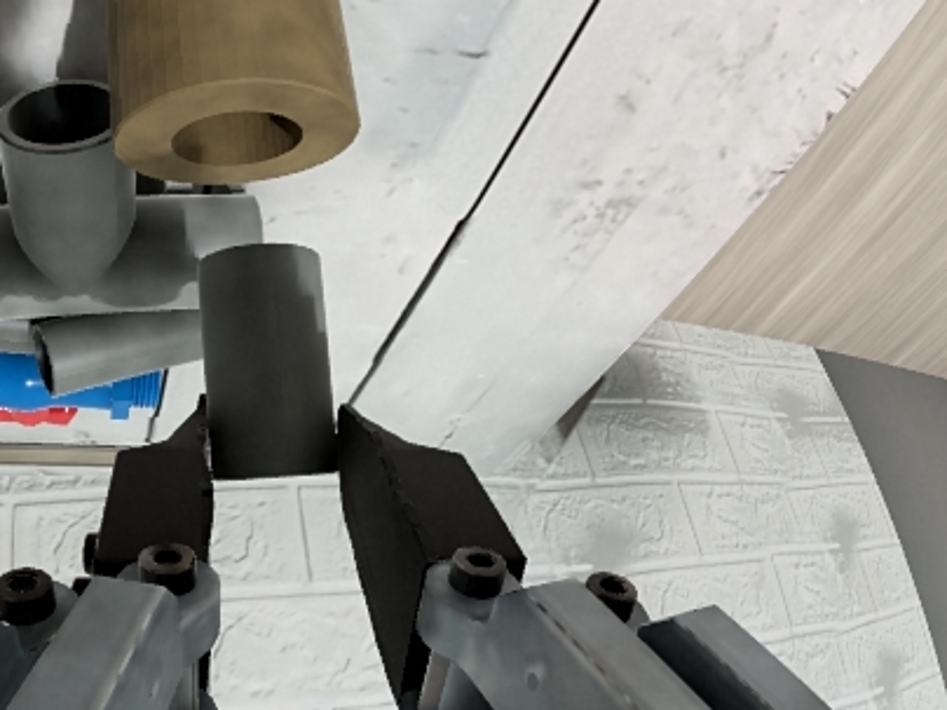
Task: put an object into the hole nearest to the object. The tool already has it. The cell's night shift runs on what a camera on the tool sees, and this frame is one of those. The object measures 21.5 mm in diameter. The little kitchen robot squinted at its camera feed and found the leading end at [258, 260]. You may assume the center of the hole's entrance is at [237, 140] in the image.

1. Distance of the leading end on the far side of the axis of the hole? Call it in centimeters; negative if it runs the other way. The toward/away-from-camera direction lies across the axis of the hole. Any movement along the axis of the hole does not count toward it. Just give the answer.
-0.1
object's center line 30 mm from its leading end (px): [271, 430]
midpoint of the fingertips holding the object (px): [268, 413]
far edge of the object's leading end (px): [259, 276]
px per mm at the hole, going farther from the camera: 2.2
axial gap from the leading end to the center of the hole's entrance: 2.4 cm
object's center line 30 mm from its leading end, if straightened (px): [274, 430]
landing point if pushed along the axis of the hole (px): [245, 137]
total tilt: 1°
